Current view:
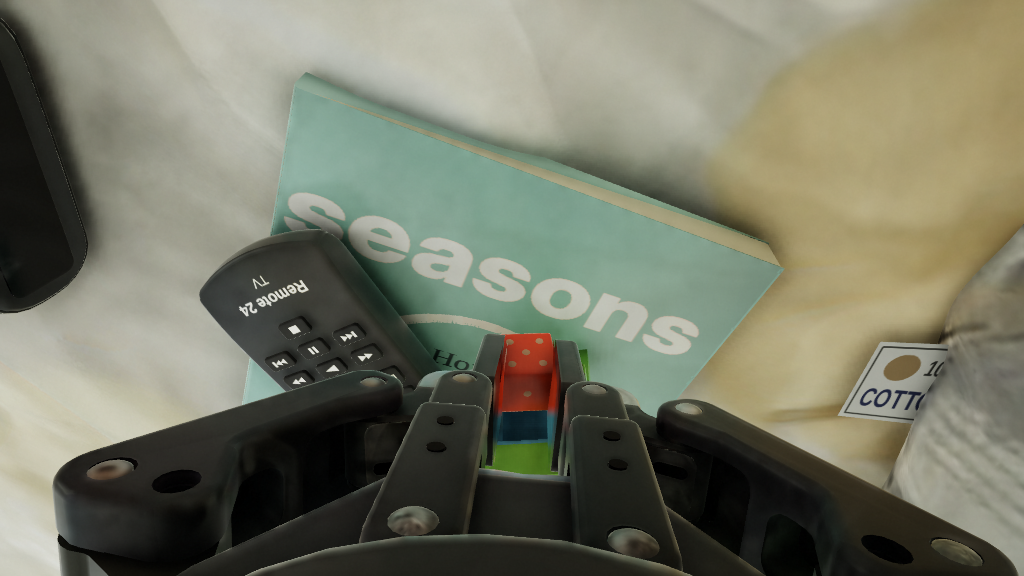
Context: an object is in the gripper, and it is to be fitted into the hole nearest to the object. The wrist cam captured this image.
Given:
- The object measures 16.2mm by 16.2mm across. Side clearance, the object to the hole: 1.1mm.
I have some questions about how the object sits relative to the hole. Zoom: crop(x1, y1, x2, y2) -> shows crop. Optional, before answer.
crop(460, 320, 600, 460)
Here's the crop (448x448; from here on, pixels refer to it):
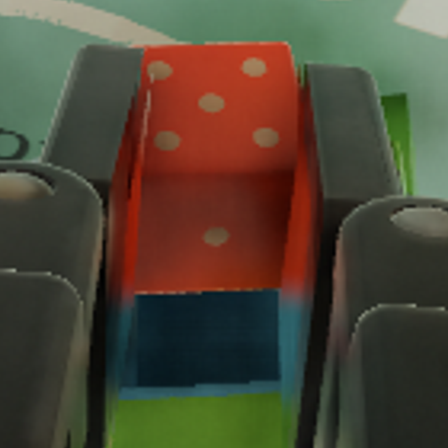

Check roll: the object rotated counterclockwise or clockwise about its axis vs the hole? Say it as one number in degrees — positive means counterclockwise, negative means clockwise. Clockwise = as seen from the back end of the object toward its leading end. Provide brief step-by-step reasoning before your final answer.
Across its leading end, its midline runs from (114, 230) to (288, 223)
Matched to the hole, that would run from (114, 222) to (289, 231)
So it's rolled about 7° counterclockwise
So: 7

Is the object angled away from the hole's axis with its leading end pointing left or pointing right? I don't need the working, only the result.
Left

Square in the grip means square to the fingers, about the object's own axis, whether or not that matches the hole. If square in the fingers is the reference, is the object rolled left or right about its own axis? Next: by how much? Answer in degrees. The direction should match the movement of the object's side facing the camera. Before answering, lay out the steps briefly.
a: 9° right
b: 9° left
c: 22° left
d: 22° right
Across its leading end, its midline runs from (114, 230) to (288, 223)
Square in the fingers, that would run from (115, 219) to (289, 234)
So it's rolled about 9° right
So: a

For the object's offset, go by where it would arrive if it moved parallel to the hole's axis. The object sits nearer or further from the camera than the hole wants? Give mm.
Further, 2.7 mm.

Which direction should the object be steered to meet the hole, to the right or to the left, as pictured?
It should be steered to the left.

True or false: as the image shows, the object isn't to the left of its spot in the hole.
True

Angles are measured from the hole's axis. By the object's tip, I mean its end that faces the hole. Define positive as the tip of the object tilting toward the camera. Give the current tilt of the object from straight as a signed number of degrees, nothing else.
9

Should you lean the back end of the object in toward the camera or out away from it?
toward
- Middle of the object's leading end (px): (202, 227)
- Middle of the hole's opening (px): (214, 291)
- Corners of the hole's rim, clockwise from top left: (120, 210), (308, 196), (315, 379), (114, 390)
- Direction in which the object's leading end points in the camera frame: [-0.04, 0.77, 0.63]
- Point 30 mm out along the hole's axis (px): (156, 131)

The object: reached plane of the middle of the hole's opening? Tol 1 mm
No
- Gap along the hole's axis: 7.5 mm
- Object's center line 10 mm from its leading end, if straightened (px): (183, 174)
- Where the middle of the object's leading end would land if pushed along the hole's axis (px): (214, 263)
